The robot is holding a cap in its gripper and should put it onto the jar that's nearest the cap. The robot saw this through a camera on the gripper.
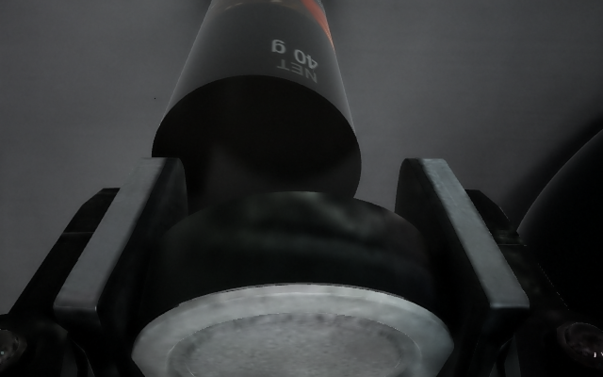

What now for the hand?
Tilt the cap's rear end 13 degrees towards the camera, pivoting on its leading end. Shift the cap 6 mm left and 1 mm away from the camera. Then guide it straight on.
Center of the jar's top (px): [257, 173]
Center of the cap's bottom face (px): [292, 281]
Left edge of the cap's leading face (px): [150, 281]
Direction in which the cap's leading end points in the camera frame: [-0.03, -0.76, 0.65]
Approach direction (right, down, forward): [-0.04, -0.59, 0.80]
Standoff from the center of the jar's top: 28 mm
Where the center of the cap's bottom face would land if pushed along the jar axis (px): [289, 171]
